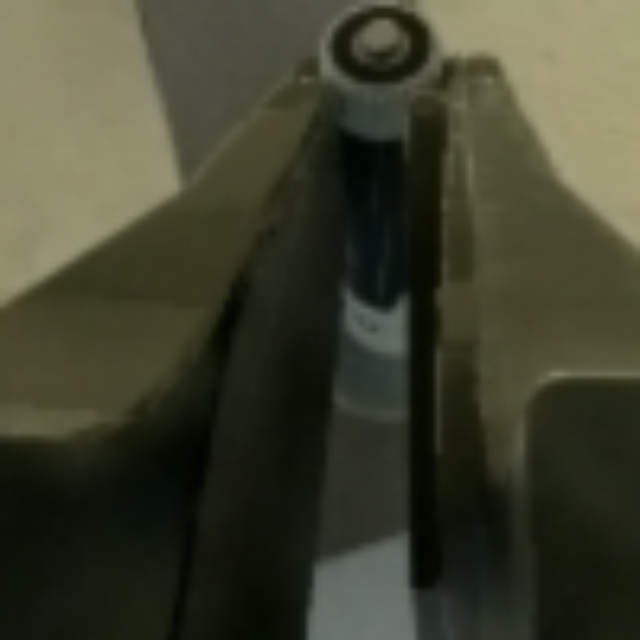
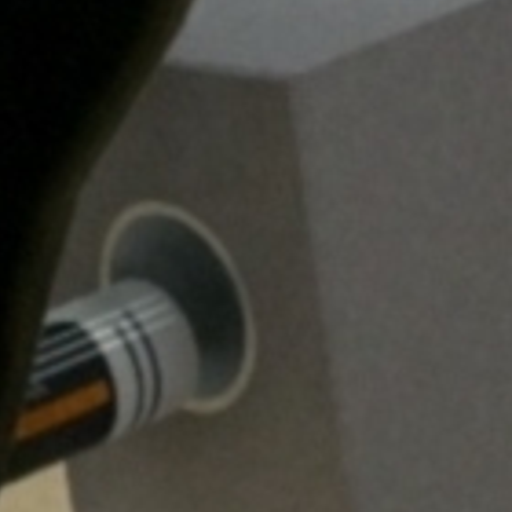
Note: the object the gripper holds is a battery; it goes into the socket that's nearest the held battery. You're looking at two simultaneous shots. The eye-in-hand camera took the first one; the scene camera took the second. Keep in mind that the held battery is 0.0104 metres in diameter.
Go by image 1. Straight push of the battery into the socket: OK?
Not yet. Shift the battery 3 mm closer to the camera. Then push it straight in.
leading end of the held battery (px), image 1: (397, 312)
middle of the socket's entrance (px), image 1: (391, 344)
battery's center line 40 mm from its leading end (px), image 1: (382, 62)
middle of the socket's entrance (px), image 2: (176, 307)
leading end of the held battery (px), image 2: (155, 343)
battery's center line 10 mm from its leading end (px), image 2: (55, 386)
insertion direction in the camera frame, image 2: [0.69, -0.32, 0.65]
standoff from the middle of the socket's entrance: 1 mm
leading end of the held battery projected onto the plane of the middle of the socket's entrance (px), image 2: (168, 337)
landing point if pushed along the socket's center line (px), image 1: (398, 319)

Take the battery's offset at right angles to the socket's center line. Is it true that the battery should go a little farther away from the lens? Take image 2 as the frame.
No

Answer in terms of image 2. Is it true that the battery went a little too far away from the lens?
Yes
